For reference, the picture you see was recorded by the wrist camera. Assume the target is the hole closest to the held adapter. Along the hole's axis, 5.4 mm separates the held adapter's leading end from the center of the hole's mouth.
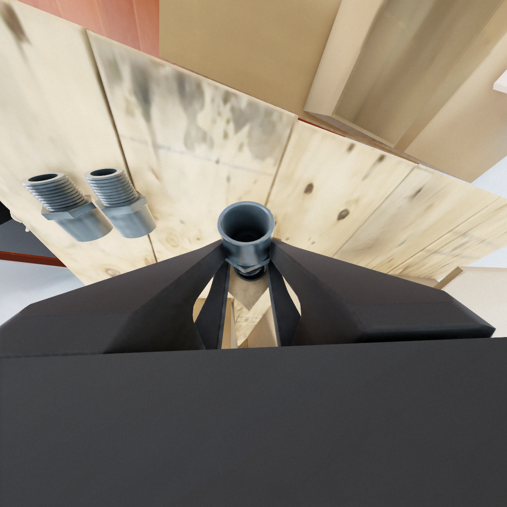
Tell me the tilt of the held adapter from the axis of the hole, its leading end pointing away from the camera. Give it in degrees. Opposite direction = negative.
-9
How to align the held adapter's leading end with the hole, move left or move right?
right
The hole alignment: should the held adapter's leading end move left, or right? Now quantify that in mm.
right, 1.8 mm
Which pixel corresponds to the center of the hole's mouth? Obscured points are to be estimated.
x=250, y=264
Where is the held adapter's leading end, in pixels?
x=248, y=262
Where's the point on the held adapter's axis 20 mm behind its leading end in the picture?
x=247, y=247
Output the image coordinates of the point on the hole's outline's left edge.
x=235, y=264
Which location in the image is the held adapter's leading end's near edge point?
x=248, y=276
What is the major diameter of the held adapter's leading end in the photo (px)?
30 px
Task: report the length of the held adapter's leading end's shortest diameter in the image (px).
27 px
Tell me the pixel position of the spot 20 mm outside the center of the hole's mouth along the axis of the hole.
x=251, y=255
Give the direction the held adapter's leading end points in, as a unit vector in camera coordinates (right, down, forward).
[-0.01, 0.48, 0.88]
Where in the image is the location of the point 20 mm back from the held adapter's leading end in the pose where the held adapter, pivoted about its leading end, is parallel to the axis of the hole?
x=248, y=252
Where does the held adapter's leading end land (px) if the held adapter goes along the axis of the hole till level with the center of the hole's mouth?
x=248, y=264
